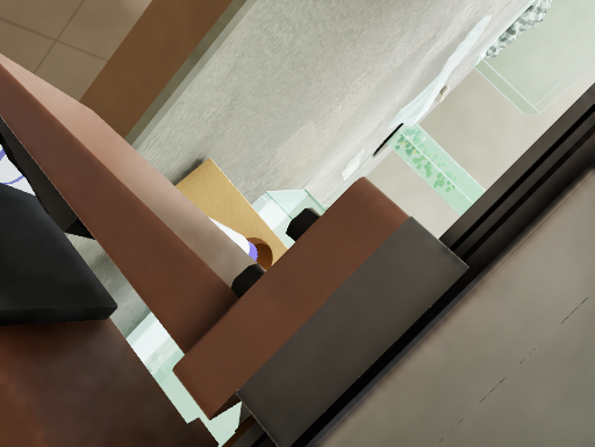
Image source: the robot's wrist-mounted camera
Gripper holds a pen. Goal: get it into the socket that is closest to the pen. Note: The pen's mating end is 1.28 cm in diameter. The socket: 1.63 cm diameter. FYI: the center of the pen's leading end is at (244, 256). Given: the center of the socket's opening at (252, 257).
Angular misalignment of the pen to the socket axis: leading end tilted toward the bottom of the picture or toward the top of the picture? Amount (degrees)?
Hard to tell from this view: probably between 45° up and 37° down. A closer look or another angle would help.
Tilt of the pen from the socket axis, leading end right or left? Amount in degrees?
Hard to tell from this view: somewhere between 6° left and 75° right. A closer look or another angle would help.
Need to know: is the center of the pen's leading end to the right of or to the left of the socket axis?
Left
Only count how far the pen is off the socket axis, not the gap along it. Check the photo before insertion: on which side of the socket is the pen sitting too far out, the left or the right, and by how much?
The left, 2 mm
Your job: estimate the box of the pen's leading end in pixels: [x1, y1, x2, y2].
[231, 241, 257, 270]
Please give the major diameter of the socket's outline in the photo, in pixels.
42 px
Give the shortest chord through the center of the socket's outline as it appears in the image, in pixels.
41 px
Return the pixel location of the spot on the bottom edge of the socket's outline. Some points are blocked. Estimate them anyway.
(252, 278)
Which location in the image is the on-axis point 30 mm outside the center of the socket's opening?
(243, 255)
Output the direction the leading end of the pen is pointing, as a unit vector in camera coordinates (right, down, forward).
[0.36, 0.29, 0.88]
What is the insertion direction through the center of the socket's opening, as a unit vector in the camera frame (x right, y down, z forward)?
[-0.01, 0.11, 0.99]
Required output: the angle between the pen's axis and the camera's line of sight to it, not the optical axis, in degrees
32°
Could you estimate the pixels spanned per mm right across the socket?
2.5
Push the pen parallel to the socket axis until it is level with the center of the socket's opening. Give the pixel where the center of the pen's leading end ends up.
(247, 256)
